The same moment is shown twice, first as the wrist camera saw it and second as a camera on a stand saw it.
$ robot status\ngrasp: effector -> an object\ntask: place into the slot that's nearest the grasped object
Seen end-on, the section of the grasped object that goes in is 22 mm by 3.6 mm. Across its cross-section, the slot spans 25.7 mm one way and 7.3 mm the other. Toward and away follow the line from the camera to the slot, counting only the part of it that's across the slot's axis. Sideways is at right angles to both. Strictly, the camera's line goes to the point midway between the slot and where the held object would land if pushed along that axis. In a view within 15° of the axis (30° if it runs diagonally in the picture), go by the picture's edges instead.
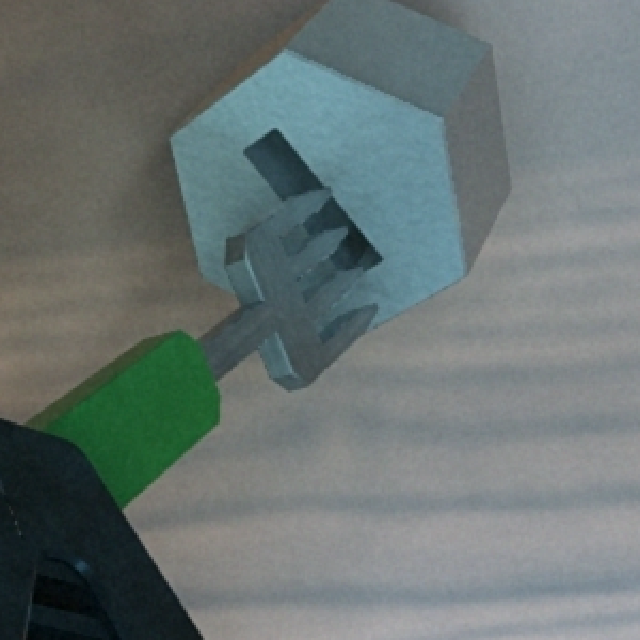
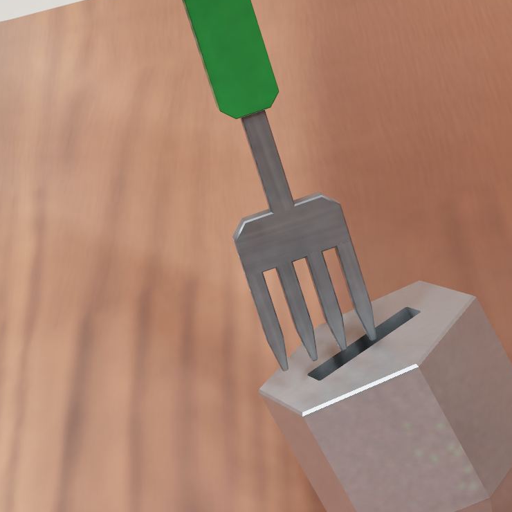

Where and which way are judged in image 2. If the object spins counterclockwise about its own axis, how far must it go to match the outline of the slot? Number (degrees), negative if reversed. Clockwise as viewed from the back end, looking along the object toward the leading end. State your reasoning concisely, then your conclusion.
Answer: Across its leading end, its midline runs from [280, 369] to [376, 336]
Matched to the slot, that would run from [284, 373] to [372, 333]
So it's rolled about 14° clockwise
Answer: 14
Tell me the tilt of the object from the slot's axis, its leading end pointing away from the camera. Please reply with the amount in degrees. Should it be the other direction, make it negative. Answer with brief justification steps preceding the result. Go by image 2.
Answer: If it were straight, the object would be seen about 70° from end-on
It's seen about 69° from end-on
Its back end leans 70 - 69 = 1° towards the camera, so its leading end points away from the camera
Answer: 1
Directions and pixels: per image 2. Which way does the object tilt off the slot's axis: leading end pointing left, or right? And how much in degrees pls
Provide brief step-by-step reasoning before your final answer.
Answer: Leading end at [328, 353]
50 mm back along its center line: [254, 120]
If it were straight, that would be at [209, 139]
The difference has a component of 48.7 px right
At about 5.18 px/mm, that's 48.7 / 5.18 = 9.4 mm
Its back end leans asin(9.4 / 50) = 11° that way, so its leading end points left
Answer: left, 11 degrees
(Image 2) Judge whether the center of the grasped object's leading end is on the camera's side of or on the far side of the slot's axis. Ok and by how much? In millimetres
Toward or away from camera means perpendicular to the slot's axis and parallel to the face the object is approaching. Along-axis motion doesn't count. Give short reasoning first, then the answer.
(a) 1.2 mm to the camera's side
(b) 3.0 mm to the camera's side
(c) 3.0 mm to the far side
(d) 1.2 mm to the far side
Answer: Image 2: leading end at [328, 353], slot at [363, 343]
Image 1: leading end at [344, 251], slot at [312, 205]
Let g be the gap along the axis, d the offset away from image 2's camera, and s the offset to the right in image 2
s ≈ -7.2 mm
In image 2 it looks 1.6 mm out along the axis: 0.94 g + 0.35 d = 1.6
In image 1 it looks 7.7 mm across the axis (right is positive): -0.55 d - 0.84 s = 7.7
Solving: g = 2.8 mm, d = -3.0 mm
Answer: b
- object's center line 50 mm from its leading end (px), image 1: [197, 368]
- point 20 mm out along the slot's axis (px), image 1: [267, 267]
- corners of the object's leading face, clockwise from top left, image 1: [308, 191], [330, 183], [380, 311], [359, 317]
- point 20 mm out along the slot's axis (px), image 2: [318, 260]
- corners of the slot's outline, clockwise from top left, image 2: [306, 374], [406, 306], [421, 311], [319, 381]
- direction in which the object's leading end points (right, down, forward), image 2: [0.30, 0.92, 0.24]
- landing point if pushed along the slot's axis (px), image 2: [335, 365]
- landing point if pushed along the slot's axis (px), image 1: [350, 242]
